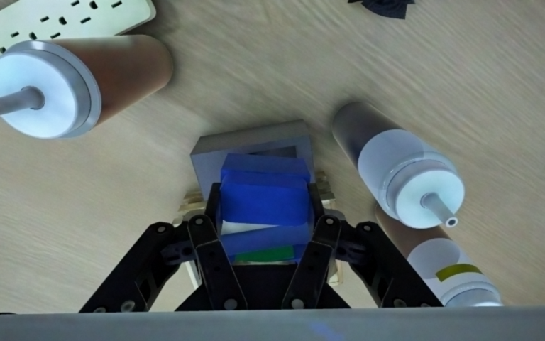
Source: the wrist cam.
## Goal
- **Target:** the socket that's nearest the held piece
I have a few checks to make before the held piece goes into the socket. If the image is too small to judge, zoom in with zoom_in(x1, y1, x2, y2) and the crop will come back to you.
zoom_in(200, 110, 330, 240)
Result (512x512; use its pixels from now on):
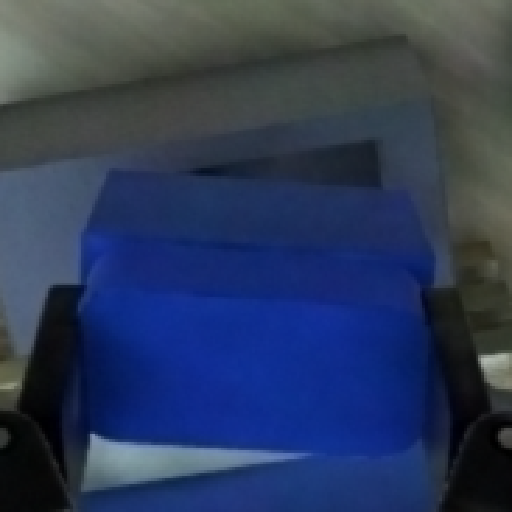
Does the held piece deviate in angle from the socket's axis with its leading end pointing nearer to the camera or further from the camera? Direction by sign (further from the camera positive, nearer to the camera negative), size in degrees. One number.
+5
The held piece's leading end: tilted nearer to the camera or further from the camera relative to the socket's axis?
Further
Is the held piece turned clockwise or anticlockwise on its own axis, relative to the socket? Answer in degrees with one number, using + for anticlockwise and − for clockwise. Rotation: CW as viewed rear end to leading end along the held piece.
-15
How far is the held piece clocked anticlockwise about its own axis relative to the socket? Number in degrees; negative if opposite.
-15
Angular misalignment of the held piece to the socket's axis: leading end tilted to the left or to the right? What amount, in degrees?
1° right
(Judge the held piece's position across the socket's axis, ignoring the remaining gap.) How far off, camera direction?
5.2 mm too close to the camera.
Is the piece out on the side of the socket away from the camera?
No
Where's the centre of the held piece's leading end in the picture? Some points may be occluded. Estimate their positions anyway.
(255, 250)
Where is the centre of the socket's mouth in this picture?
(255, 224)
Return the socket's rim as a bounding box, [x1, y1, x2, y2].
[104, 137, 400, 306]
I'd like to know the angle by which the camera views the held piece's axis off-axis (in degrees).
21
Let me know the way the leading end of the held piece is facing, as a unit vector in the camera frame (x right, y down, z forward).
[-0.02, -0.35, 0.94]
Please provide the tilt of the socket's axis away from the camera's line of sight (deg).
25
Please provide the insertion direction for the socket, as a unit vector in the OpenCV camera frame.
[-0.03, -0.43, 0.90]
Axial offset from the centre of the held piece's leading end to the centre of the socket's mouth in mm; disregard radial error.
24.3 mm
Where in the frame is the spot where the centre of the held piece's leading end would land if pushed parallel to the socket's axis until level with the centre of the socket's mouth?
(254, 203)
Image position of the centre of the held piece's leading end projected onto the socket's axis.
(256, 272)
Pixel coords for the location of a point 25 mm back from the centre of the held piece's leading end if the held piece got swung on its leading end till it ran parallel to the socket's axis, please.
(256, 307)
